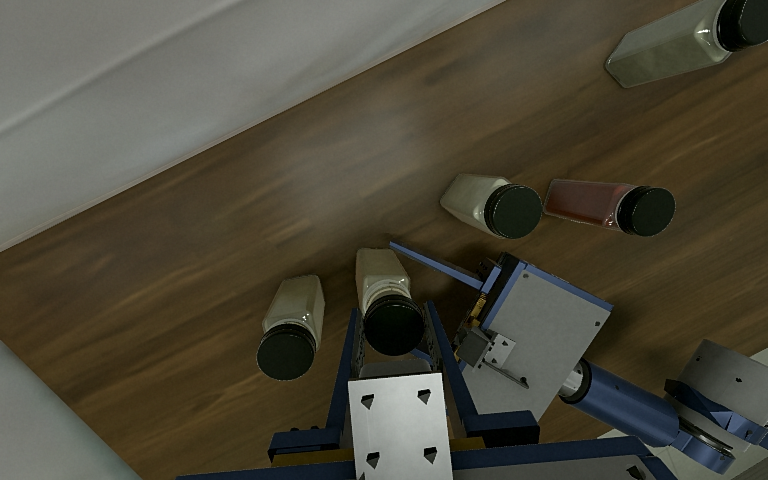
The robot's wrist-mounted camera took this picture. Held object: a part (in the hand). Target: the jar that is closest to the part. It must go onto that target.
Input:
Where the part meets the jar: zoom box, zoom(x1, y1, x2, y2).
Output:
zoom(340, 260, 440, 360)
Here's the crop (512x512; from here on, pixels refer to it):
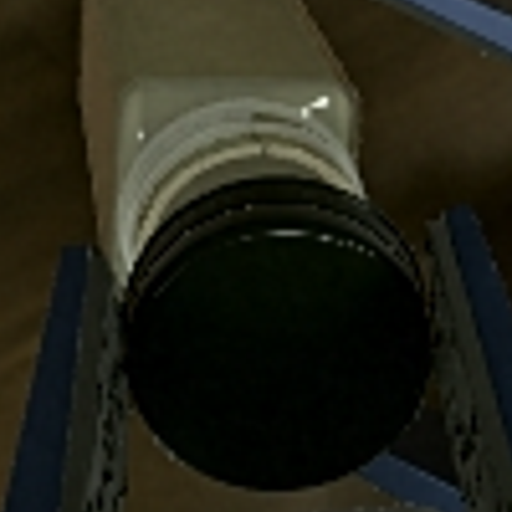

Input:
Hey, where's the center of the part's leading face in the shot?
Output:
[274, 311]

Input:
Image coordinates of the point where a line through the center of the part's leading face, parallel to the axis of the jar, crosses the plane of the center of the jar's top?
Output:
[253, 250]

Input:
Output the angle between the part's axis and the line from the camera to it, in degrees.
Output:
31.2°

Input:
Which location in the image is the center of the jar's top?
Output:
[254, 254]

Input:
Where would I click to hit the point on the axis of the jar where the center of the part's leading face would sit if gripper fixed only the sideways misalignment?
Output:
[275, 316]

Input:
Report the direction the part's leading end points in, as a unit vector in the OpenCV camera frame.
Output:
[-0.02, -0.27, 0.96]

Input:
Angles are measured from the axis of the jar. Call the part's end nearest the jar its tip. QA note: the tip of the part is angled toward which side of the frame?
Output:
Right

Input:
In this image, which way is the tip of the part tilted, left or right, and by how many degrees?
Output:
Right, 6.9 degrees

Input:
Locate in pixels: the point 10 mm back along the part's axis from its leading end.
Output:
[278, 352]

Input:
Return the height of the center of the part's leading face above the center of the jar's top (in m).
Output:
0.0175 m

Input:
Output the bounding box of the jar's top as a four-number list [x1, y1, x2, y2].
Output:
[134, 143, 371, 361]
